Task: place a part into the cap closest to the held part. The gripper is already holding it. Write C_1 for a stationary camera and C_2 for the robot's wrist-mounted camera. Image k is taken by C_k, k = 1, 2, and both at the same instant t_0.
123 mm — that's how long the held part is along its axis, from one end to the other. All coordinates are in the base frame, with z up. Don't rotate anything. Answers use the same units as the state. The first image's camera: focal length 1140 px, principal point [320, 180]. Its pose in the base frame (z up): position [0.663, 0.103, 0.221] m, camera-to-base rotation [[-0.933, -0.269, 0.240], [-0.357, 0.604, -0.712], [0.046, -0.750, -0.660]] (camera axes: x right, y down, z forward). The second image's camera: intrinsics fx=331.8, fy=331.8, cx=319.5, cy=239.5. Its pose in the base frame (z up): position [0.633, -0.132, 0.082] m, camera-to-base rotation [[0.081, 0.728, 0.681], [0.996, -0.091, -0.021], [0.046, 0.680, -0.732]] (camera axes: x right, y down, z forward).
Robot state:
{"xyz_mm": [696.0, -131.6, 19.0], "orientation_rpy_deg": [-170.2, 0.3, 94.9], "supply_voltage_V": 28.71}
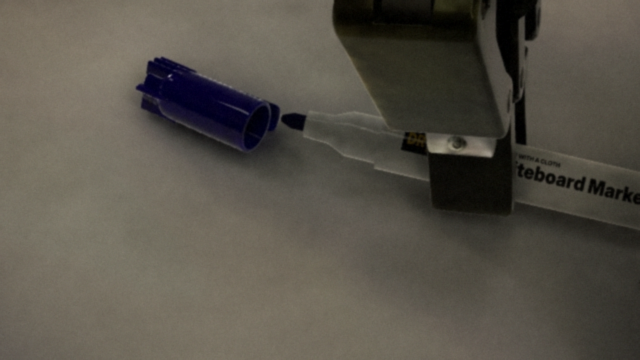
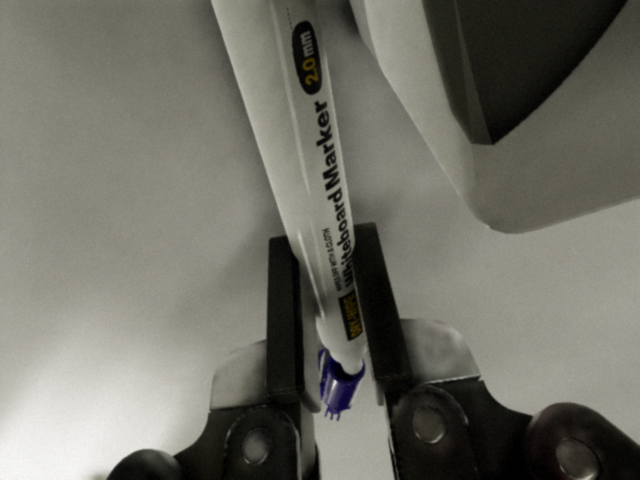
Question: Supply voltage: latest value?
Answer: 28.71 V

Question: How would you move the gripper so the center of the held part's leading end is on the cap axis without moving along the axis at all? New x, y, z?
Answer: [695.9, -132.5, 11.1]
